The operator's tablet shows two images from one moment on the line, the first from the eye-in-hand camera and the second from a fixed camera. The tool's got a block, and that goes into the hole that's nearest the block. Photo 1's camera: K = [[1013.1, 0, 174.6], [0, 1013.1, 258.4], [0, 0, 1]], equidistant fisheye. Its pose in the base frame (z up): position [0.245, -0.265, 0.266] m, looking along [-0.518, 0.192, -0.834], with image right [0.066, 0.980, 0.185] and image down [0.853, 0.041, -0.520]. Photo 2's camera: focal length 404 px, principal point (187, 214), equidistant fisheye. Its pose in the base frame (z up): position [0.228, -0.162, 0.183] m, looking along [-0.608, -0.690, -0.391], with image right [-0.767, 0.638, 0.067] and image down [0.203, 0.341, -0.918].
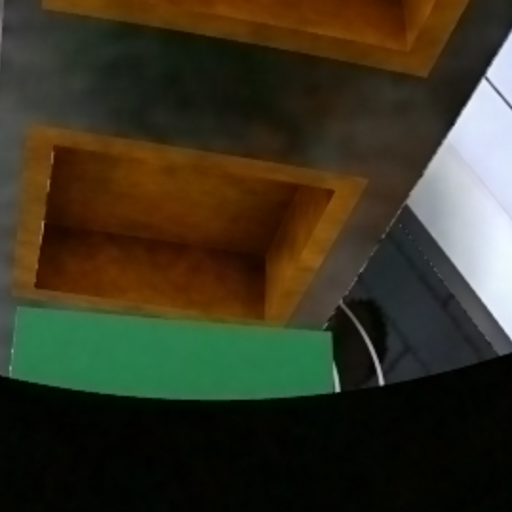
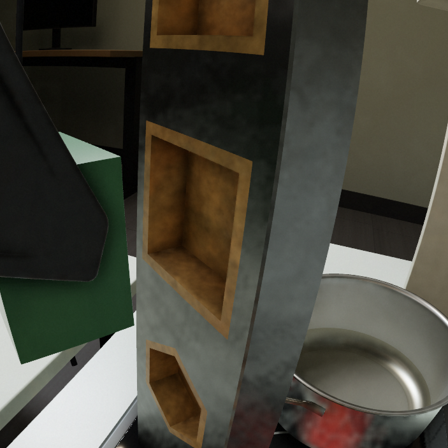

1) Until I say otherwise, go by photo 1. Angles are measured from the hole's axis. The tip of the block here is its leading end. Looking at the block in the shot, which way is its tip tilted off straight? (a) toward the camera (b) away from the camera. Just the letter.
a
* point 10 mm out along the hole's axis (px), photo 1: (167, 300)
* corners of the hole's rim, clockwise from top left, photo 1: (53, 144), (336, 189), (265, 320), (34, 288)
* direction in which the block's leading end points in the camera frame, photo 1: [0.03, -0.87, 0.49]
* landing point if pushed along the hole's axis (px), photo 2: (182, 203)
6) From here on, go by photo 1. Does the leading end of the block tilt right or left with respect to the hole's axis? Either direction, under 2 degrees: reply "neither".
neither
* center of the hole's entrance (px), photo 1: (171, 243)
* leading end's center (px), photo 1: (160, 378)
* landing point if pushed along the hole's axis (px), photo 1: (171, 224)
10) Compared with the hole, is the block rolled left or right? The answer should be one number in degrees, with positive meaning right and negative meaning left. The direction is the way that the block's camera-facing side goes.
-4
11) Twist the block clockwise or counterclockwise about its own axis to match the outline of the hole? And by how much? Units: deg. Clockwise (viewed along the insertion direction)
4 degrees clockwise
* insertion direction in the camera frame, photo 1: [0.06, -0.84, 0.54]
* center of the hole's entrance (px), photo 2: (183, 222)
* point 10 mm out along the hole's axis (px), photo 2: (150, 228)
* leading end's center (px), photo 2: (91, 219)
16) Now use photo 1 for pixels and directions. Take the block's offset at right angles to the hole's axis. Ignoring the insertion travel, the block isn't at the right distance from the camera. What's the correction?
Move it farther from the camera.
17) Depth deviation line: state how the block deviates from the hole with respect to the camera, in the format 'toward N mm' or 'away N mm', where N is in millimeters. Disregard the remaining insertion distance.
toward 4.9 mm
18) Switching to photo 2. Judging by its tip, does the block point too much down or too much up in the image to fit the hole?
up
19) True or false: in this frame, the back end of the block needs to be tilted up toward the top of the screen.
True
